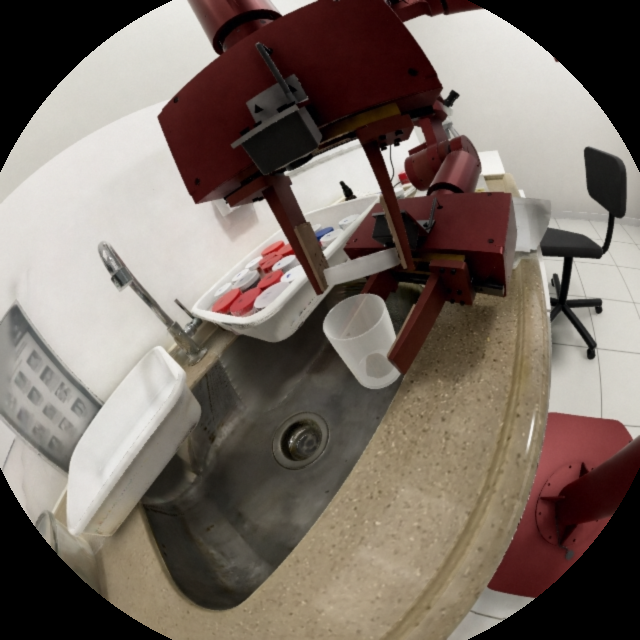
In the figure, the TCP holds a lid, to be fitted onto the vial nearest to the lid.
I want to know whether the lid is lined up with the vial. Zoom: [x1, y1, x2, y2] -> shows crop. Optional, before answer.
[270, 190, 450, 370]
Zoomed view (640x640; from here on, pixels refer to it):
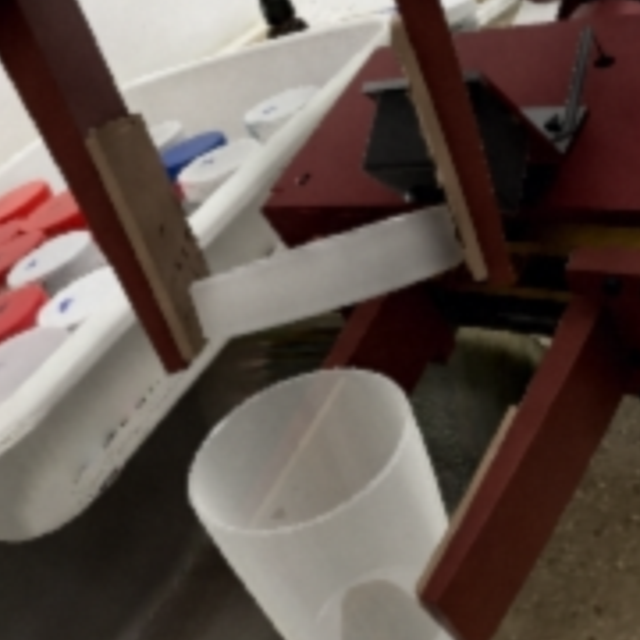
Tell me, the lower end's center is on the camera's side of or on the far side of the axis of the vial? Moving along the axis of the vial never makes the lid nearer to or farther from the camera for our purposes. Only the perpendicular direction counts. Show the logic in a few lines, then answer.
Lower end at (335, 296), vial at (294, 443)
Gap along the axis ≈ 18.2 mm
Pushed straight on, it lands at (371, 384)
Its miss has a component of 22.6 px away from the camera
Scale that way ≈ 3.39 px/mm
Offset = 22.6 / 3.39 = 6.7 mm
So: Far side
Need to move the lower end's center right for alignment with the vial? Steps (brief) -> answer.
Lower end at (335, 296), vial at (294, 443)
Gap along the axis ≈ 18.2 mm
Pushed straight on, it lands at (371, 384)
Its miss has a component of 94.3 px right
Scale that way ≈ 5.95 px/mm
Offset = 94.3 / 5.95 = 15.8 mm
So: No
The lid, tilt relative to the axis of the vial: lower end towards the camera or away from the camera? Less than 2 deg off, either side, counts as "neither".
Towards
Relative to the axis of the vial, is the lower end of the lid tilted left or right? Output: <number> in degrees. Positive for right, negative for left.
-7
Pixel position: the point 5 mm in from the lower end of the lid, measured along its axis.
(325, 266)
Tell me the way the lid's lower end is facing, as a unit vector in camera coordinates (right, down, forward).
[0.33, 0.92, 0.20]
